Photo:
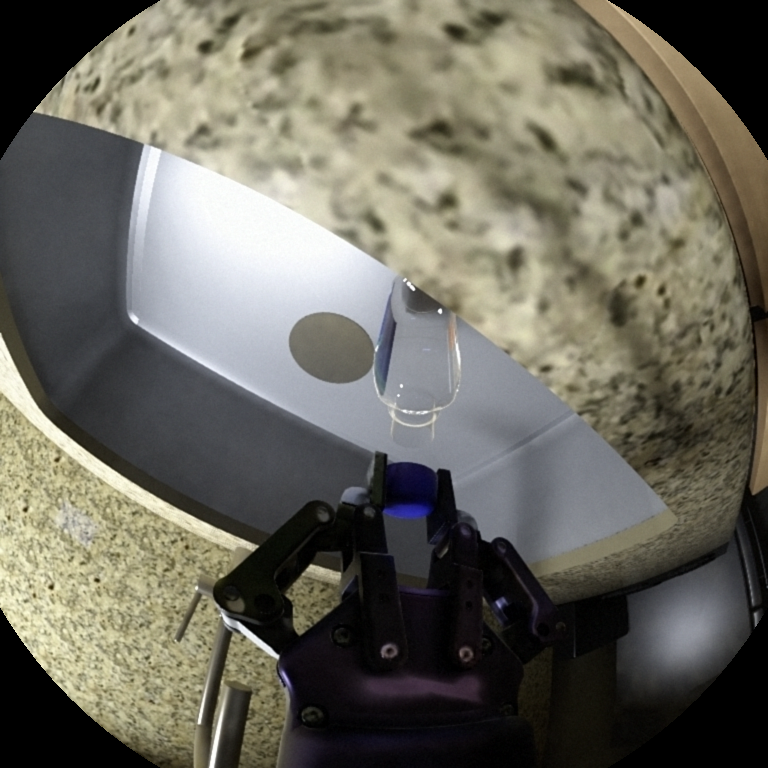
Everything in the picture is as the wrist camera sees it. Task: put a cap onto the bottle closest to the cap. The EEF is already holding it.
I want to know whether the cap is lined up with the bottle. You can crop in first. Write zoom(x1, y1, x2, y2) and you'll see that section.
zoom(330, 380, 500, 550)
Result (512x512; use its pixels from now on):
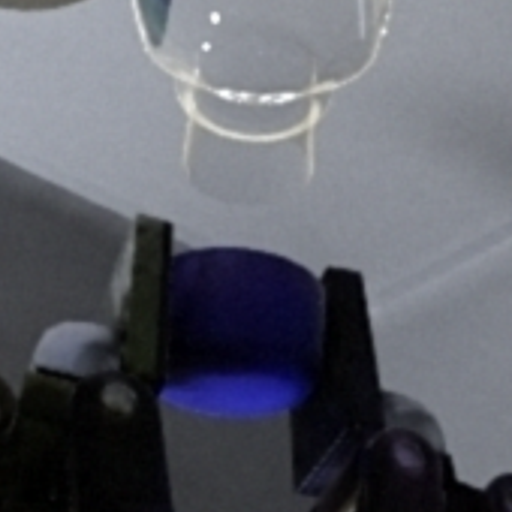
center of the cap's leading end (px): [236, 290]
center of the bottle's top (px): [253, 98]
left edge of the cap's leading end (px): [149, 281]
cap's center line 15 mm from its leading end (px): [228, 367]
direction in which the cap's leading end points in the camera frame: [0.13, -0.69, 0.71]
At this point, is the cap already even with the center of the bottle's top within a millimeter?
no
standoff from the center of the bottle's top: 46.8 mm
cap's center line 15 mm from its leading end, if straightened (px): [229, 367]
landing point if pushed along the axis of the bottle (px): [253, 90]
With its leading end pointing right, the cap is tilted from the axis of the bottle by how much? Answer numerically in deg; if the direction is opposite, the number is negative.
+0.4
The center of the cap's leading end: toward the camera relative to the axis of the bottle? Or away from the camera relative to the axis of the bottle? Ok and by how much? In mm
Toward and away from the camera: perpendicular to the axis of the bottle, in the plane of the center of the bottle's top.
toward, 2.5 mm
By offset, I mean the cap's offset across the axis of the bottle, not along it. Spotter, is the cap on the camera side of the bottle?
Yes
